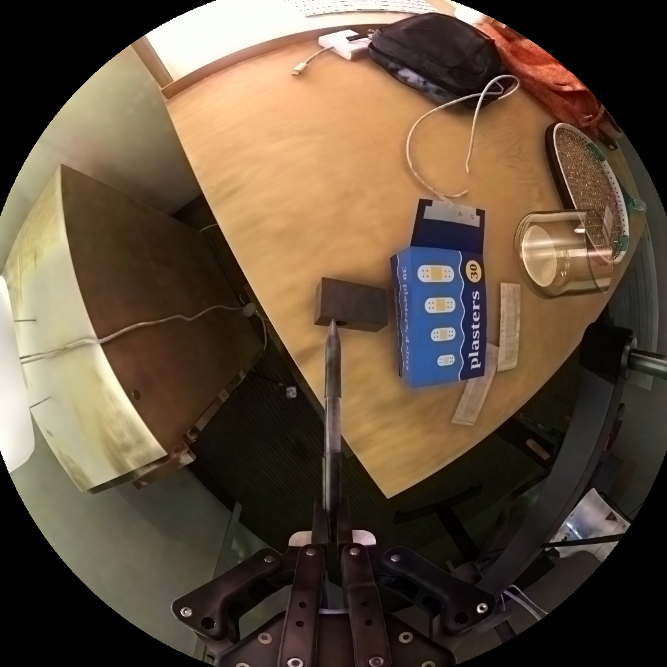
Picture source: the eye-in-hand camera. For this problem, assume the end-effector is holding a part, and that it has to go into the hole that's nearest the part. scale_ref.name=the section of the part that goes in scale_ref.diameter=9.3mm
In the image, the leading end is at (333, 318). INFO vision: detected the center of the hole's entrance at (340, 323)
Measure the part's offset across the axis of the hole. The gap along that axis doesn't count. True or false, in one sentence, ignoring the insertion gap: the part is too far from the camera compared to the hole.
False, it is not too far from the camera.
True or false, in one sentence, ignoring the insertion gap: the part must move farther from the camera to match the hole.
True, it must move farther from the camera.
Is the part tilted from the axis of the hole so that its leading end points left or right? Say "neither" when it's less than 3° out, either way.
neither
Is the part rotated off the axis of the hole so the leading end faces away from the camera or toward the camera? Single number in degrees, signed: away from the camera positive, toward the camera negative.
+4
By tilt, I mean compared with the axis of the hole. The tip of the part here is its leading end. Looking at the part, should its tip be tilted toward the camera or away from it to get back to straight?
toward
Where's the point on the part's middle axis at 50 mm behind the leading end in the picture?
(332, 397)
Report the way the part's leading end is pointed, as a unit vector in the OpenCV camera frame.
[0.00, -0.93, 0.36]
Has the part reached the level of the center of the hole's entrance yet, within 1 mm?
Yes
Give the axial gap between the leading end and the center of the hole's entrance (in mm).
1 mm
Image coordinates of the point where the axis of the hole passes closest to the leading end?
(340, 324)
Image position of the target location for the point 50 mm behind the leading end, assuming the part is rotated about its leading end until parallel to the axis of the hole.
(331, 397)
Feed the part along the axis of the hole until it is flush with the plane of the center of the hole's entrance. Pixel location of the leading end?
(333, 318)
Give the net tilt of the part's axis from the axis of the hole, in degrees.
4°
